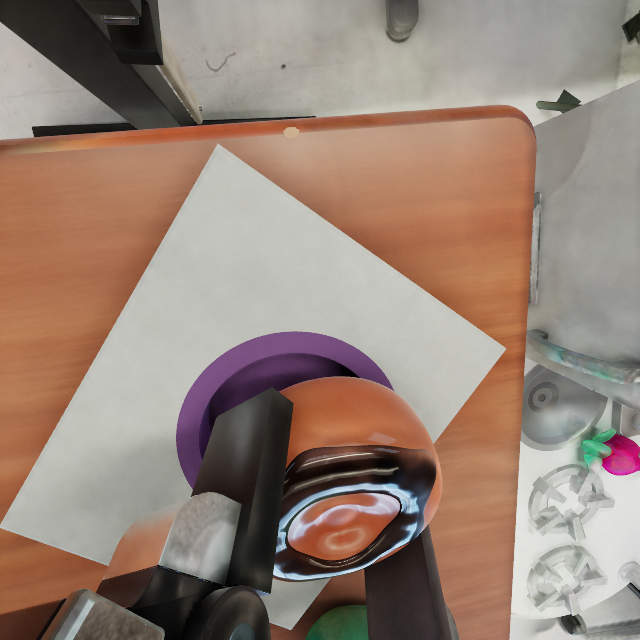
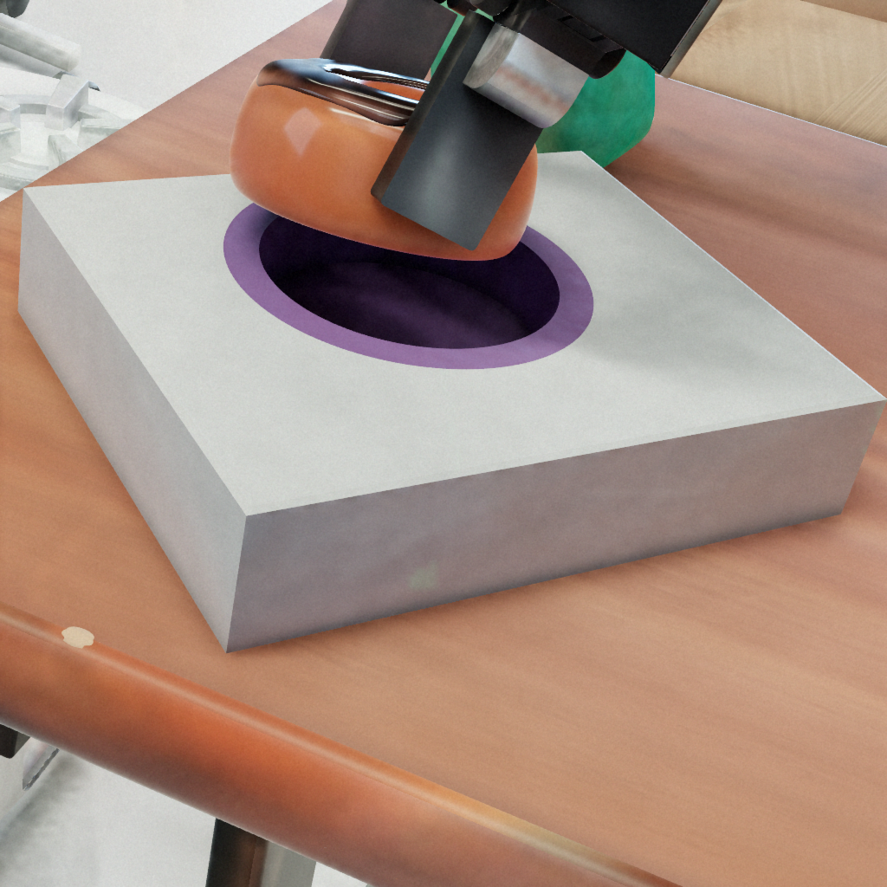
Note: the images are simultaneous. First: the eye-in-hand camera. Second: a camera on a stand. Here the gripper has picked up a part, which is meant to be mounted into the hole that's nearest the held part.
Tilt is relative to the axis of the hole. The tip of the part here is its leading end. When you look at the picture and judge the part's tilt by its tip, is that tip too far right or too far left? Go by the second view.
The tip is too far left.

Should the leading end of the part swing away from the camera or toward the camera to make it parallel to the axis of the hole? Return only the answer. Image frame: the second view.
Away

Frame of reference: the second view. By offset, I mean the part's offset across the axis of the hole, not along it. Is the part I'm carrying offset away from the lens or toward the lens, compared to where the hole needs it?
It's offset away from the lens.

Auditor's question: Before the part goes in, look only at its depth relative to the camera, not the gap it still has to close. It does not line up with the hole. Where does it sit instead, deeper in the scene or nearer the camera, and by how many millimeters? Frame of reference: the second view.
Deeper in the scene, 1.5 mm
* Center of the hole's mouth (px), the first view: (293, 439)
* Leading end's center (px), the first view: (324, 446)
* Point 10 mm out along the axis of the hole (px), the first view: (295, 458)
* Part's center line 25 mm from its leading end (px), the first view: (342, 526)
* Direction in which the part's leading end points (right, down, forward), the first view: [-0.17, -0.49, 0.86]
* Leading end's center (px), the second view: (372, 218)
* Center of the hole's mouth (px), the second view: (410, 267)
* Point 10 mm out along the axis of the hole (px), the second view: (419, 223)
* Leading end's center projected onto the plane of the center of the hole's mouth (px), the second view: (365, 254)
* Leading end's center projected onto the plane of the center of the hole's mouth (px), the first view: (320, 431)
